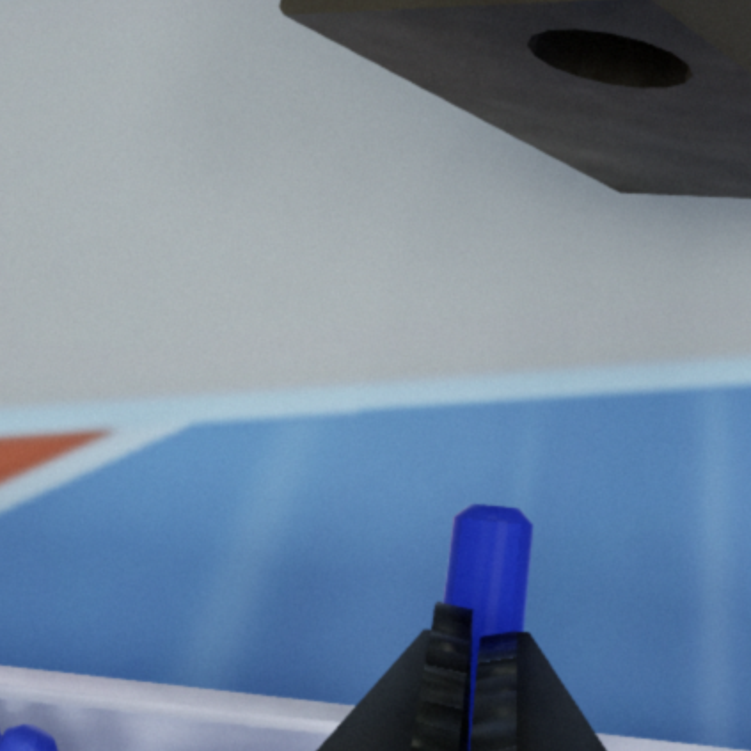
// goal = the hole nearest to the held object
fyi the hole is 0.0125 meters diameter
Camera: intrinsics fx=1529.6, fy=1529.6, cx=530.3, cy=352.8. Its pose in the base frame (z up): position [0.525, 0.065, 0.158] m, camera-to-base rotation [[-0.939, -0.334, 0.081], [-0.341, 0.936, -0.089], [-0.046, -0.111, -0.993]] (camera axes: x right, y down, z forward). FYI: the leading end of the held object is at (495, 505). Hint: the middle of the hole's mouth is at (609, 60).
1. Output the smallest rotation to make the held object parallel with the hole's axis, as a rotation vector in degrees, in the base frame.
[1, 0, -5]
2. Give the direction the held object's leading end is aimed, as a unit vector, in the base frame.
[0.24, -0.97, 0.01]
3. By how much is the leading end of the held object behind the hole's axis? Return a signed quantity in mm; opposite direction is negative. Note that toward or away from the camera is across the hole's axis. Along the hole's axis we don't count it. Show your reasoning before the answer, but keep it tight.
Leading end at (495, 505), hole at (609, 60)
Gap along the axis ≈ 34.5 mm
Pushed straight in, it lands at (585, 62)
Its miss has a component of 6.8 px away from the viewer
Scale that way ≈ 3.88 px/mm
Offset = 6.8 / 3.88 = 1.8 mm
Answer: 1.8
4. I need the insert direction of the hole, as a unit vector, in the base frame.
[0.15, -0.99, 0.00]
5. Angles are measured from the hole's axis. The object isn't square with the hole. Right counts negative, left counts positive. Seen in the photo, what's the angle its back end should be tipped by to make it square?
5°
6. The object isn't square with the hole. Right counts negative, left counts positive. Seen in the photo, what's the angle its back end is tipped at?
-5°
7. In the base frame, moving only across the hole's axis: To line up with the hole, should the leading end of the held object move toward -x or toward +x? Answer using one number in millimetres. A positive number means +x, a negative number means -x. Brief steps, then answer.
Move to the right ≈ 1.7 mm, along [-0.99, -0.15, -0.06]
Move away from the viewer ≈ -1.7 mm, along [0.06, 0.01, -1.00]
x: 1.7 × -0.99 + -1.7 × 0.06 = -1.8 mm
Answer: -1.8
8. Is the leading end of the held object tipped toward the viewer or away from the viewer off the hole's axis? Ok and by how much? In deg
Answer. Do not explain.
0°
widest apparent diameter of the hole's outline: 166 px
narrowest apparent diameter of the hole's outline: 49 px
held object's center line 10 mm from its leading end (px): (480, 641)
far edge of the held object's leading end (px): (495, 505)
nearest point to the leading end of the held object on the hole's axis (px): (518, 510)
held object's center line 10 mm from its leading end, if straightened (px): (467, 639)
